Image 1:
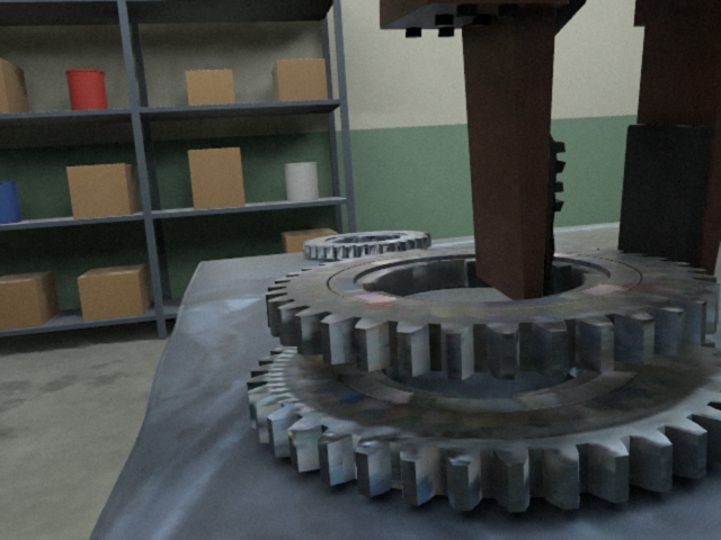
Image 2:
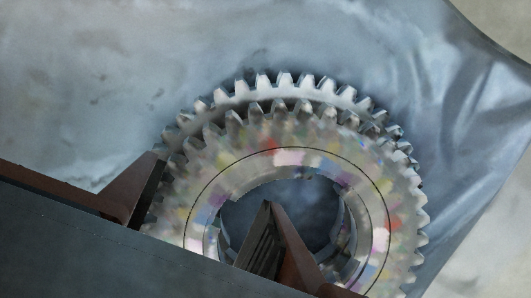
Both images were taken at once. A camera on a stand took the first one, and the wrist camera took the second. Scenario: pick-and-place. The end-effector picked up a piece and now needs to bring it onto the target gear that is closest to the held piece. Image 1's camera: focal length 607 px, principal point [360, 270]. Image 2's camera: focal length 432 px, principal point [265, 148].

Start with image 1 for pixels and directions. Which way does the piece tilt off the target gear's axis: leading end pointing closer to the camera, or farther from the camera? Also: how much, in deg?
Farther, 1°
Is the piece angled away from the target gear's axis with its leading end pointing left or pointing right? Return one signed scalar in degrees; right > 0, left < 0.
-1
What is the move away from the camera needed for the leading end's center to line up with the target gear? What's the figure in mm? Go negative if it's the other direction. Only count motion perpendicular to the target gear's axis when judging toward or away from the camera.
-0.4
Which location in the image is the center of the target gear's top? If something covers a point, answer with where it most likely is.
[479, 353]
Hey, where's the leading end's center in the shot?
[477, 313]
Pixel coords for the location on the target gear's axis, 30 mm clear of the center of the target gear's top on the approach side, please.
[474, 224]
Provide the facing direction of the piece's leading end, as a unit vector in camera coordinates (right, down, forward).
[0.06, 0.98, 0.17]
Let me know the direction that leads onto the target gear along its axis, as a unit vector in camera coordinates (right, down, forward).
[0.07, 0.99, 0.16]
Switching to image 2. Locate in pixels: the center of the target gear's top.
[282, 218]
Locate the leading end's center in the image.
[285, 231]
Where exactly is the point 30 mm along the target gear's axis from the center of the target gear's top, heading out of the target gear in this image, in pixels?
[295, 264]
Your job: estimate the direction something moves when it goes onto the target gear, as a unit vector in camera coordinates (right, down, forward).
[-0.08, -0.33, 0.94]
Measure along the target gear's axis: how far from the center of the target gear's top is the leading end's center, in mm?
9.4 mm
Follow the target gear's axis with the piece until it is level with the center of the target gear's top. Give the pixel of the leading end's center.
[282, 218]
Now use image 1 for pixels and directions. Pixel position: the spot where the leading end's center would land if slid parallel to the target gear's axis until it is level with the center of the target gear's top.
[479, 352]
